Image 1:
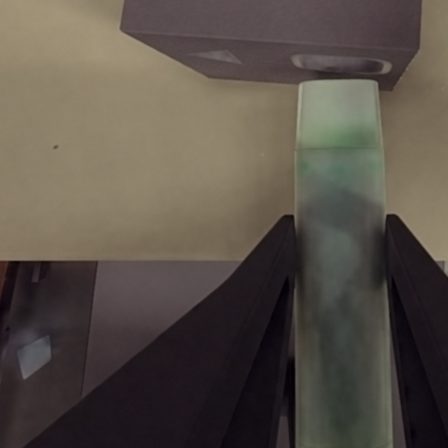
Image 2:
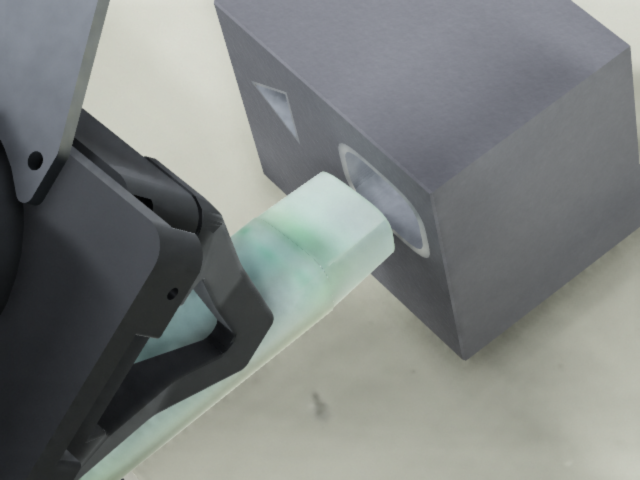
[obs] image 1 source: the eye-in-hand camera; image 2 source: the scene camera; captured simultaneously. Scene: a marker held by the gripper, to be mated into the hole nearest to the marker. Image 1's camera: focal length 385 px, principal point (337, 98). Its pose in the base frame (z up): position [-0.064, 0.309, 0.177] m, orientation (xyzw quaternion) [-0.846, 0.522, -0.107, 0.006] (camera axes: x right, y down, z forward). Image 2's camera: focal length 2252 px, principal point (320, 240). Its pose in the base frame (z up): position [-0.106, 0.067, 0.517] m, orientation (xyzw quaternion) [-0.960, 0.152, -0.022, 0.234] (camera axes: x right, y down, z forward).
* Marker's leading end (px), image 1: (338, 86)
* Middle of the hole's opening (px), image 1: (341, 65)
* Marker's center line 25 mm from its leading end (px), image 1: (339, 166)
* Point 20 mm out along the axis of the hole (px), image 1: (336, 126)
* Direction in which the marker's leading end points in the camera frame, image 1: [-0.02, -0.98, 0.20]
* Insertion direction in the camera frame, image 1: [0.08, -0.99, 0.14]
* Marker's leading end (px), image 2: (357, 212)
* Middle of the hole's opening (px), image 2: (383, 200)
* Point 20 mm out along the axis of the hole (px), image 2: (316, 249)
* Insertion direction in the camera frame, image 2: [0.78, -0.57, 0.27]
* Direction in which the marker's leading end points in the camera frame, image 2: [0.72, -0.58, 0.37]
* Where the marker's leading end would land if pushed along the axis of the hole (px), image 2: (381, 194)
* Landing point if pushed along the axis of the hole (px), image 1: (340, 63)

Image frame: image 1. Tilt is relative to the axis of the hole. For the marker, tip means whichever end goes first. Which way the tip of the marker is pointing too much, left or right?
It points too much to the left.

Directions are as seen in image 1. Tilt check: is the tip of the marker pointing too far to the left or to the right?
left

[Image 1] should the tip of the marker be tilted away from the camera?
no

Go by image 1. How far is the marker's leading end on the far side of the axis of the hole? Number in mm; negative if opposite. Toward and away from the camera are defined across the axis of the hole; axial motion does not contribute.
-2

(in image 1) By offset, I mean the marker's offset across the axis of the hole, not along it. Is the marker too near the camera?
Yes

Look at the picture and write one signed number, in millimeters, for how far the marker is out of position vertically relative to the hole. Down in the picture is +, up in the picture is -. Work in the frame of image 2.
-1 mm

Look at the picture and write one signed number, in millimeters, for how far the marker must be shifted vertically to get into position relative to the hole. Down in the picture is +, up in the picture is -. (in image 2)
+1 mm
